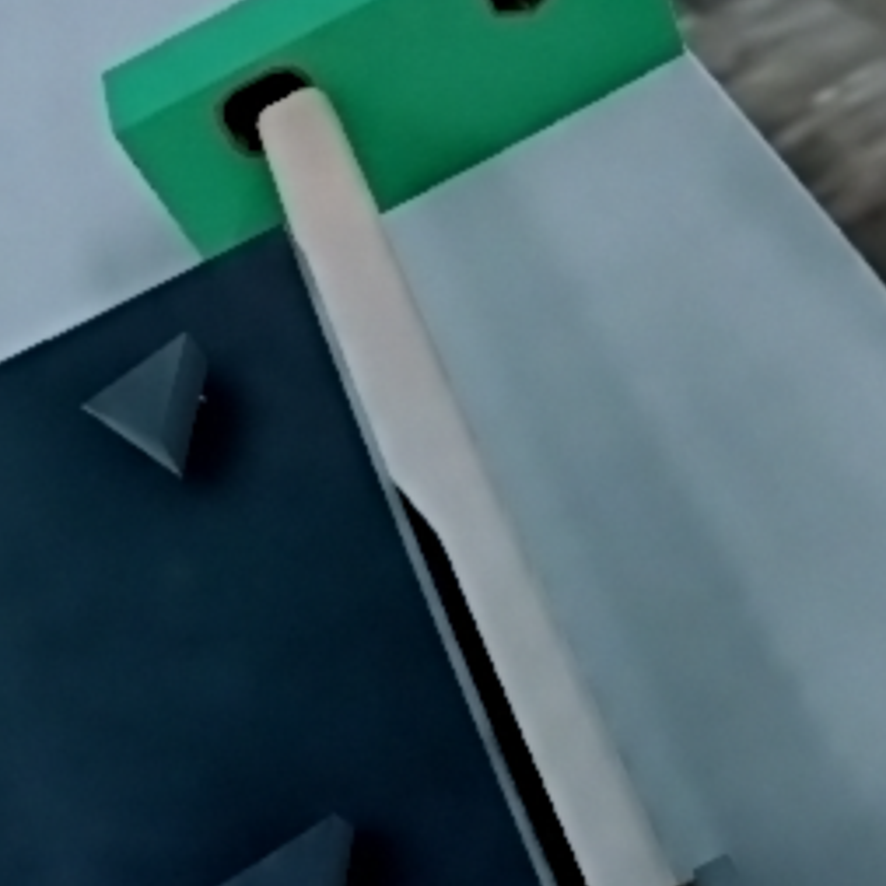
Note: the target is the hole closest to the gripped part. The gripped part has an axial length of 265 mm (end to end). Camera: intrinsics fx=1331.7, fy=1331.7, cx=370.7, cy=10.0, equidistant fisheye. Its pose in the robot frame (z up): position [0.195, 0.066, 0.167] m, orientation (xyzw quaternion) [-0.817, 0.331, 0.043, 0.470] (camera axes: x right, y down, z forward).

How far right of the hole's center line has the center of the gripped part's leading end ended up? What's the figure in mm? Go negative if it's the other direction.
3.8
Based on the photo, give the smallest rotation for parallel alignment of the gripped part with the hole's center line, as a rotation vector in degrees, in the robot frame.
[-1, 0, 0]
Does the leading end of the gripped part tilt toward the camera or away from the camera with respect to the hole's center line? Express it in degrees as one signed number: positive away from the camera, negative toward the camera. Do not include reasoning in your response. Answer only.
-1
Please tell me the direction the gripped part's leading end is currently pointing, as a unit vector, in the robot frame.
[0.29, 0.96, 0.01]
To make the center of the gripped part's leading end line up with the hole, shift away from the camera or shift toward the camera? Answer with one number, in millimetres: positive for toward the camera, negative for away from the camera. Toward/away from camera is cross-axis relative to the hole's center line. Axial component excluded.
2.7
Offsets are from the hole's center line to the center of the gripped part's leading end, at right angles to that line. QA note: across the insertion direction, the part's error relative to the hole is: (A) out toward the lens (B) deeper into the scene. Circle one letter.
B
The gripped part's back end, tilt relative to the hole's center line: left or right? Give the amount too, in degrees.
0 degrees
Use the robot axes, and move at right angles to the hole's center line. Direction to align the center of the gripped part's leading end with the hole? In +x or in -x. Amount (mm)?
-x, 3.3 mm
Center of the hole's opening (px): (269, 112)
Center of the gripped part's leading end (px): (297, 121)
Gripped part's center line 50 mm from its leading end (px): (372, 317)
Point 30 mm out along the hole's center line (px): (308, 218)
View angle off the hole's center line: 36 degrees
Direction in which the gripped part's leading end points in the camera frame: [-0.26, -0.50, 0.83]
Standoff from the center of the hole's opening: 1.8 mm
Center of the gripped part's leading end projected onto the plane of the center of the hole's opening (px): (295, 116)
